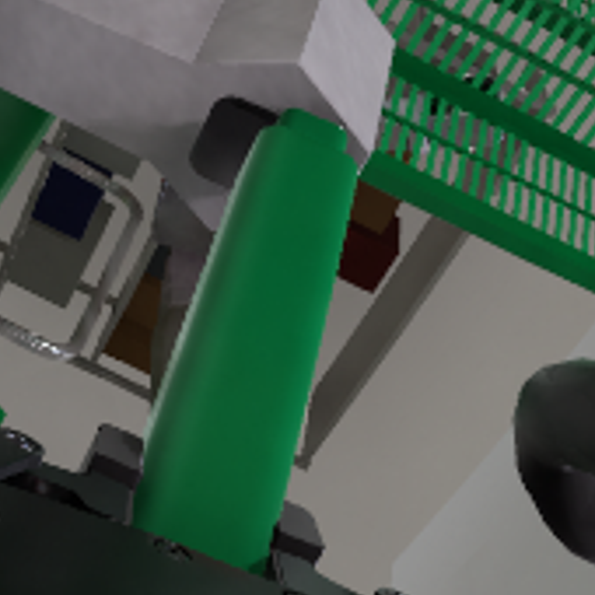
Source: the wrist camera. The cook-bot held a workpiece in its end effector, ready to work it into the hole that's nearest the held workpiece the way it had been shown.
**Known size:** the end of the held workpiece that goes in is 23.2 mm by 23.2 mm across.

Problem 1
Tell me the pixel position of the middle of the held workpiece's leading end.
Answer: [306, 141]
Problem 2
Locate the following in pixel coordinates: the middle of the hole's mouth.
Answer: [251, 152]
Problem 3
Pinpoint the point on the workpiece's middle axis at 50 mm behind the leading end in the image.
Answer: [262, 290]
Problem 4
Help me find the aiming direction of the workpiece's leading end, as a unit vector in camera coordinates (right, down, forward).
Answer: [0.22, -0.52, 0.82]
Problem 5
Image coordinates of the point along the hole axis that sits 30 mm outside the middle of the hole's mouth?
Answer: [222, 234]
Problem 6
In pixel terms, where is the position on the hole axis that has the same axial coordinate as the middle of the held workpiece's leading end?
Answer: [249, 158]
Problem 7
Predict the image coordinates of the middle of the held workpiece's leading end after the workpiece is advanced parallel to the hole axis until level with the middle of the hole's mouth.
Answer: [308, 136]
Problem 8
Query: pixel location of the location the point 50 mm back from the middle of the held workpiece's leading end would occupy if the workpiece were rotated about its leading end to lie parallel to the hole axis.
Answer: [261, 290]
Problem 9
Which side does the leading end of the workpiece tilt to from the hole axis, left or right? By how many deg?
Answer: 0 deg
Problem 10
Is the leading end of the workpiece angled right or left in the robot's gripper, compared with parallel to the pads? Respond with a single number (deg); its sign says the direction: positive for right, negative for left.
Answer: 0
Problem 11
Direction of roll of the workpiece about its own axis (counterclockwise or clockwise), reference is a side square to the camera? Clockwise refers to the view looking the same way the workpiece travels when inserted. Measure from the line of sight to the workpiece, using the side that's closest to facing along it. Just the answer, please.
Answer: Clockwise
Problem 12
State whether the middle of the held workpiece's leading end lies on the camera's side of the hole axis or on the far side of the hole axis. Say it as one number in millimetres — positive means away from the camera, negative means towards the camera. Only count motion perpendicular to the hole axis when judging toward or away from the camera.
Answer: -10
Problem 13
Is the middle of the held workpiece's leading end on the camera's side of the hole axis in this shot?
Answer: Yes
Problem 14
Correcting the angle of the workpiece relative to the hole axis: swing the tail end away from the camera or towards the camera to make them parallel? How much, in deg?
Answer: 0 deg
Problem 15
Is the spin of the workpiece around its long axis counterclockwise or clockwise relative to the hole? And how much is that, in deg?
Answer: Counterclockwise, 1 deg
